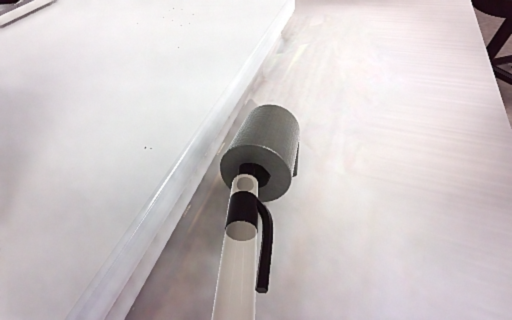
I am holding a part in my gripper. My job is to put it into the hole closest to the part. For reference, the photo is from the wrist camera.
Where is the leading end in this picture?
[246, 168]
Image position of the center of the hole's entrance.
[254, 175]
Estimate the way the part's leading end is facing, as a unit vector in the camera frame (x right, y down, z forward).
[0.03, -0.59, 0.80]
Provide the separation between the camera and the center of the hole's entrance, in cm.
11.2 cm
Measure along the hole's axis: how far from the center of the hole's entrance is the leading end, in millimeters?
1.3 mm
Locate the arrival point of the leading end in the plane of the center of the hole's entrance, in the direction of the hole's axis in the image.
[247, 167]
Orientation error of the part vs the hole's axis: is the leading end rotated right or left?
left
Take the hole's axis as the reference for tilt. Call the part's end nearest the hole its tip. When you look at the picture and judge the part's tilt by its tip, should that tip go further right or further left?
The tip should go further right.
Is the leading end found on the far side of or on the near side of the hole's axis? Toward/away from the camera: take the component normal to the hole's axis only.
near side
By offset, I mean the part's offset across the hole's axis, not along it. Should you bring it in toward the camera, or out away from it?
Out away from it
